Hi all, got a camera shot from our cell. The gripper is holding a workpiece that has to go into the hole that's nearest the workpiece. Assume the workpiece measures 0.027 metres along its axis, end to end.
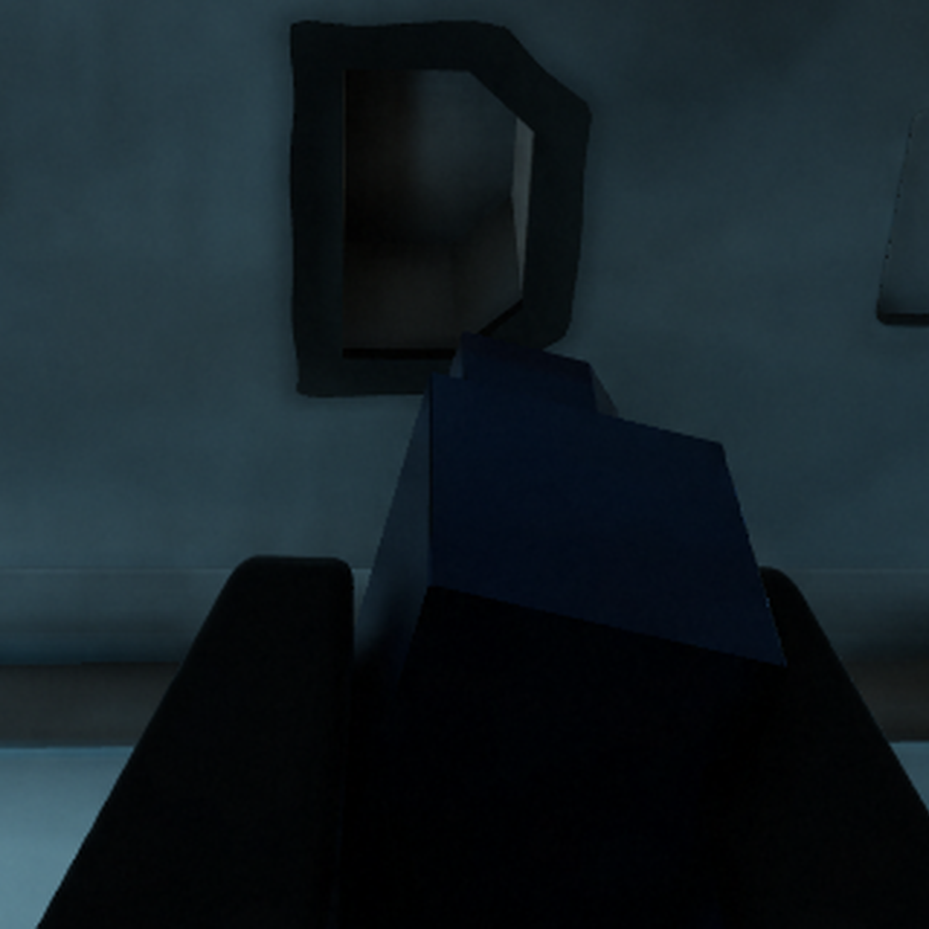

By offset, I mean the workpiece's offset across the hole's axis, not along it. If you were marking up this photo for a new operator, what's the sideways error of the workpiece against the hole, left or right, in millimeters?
Right, 2.1 mm
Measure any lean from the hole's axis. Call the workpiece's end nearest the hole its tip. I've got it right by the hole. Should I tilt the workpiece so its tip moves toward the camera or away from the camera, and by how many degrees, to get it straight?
Tip toward the camera, 14°
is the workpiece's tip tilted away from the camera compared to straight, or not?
yes
